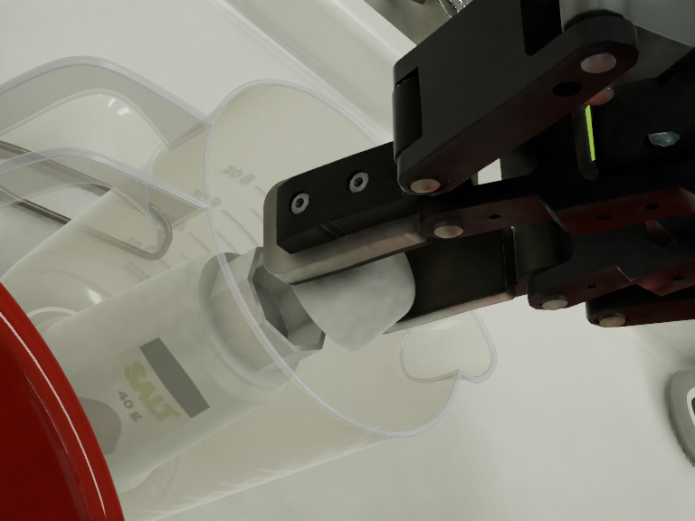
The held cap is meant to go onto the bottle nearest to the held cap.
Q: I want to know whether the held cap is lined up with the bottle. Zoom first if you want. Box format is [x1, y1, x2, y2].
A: [180, 170, 410, 400]
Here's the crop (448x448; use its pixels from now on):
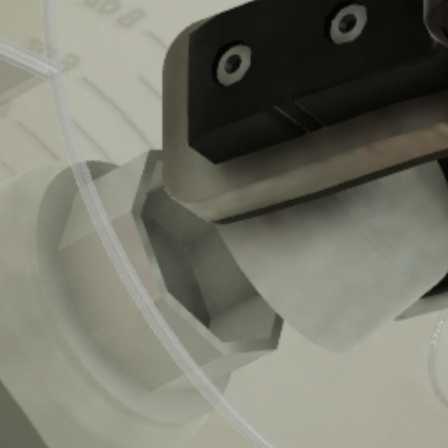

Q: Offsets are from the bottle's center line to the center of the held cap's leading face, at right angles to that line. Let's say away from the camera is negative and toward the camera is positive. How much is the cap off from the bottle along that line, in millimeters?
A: -4.8 mm

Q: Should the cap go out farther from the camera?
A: No

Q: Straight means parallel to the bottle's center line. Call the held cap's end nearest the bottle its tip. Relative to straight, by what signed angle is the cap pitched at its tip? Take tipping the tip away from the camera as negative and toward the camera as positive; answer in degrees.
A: +11°

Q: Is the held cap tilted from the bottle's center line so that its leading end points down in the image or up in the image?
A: Down

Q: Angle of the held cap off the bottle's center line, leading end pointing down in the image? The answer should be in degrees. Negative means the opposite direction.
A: 4
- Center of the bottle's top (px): [213, 249]
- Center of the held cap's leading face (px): [280, 227]
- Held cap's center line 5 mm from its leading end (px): [315, 204]
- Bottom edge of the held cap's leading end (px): [356, 349]
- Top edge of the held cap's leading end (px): [204, 104]
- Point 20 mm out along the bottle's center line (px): [349, 177]
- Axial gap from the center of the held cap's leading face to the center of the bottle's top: 0.62 cm
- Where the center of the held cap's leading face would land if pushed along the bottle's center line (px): [239, 248]
